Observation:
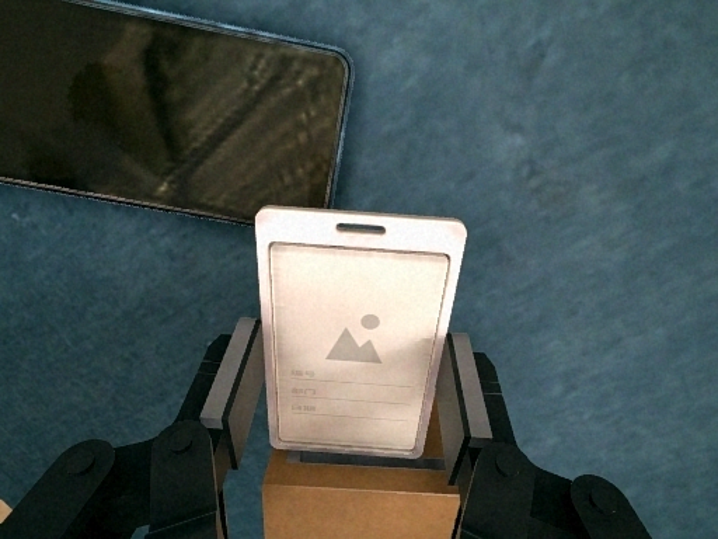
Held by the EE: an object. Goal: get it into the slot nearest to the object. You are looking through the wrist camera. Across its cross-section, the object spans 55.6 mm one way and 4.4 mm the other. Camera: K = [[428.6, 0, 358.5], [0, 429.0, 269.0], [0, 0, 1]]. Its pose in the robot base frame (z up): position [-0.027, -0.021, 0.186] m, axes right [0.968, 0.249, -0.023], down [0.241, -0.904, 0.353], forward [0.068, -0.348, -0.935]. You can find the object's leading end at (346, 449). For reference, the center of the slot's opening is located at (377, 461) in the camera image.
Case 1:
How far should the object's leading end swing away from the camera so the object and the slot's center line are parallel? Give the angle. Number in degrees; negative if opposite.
-9
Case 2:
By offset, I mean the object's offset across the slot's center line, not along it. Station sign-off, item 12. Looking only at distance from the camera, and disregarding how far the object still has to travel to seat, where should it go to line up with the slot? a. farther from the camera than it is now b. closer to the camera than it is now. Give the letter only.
b
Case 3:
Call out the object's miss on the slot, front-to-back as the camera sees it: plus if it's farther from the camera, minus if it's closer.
+3 mm
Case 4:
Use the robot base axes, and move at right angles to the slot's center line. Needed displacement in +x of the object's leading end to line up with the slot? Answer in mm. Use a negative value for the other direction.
11
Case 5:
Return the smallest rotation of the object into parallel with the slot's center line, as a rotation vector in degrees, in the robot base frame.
[-9, -2, 1]
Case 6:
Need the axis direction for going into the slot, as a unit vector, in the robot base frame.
[0.21, -0.98, 0.00]
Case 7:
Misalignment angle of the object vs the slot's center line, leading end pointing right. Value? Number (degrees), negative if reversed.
-2
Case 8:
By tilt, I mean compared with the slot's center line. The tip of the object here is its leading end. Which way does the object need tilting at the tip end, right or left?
Right
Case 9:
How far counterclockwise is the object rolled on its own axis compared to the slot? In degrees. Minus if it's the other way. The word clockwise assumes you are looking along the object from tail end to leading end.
0
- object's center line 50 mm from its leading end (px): (353, 344)
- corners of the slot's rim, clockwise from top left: (301, 451), (453, 459), (456, 470), (299, 462)
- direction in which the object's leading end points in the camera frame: [-0.06, 0.87, 0.50]
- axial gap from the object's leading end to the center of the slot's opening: 2 mm
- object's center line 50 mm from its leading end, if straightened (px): (350, 329)
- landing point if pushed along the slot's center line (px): (346, 453)
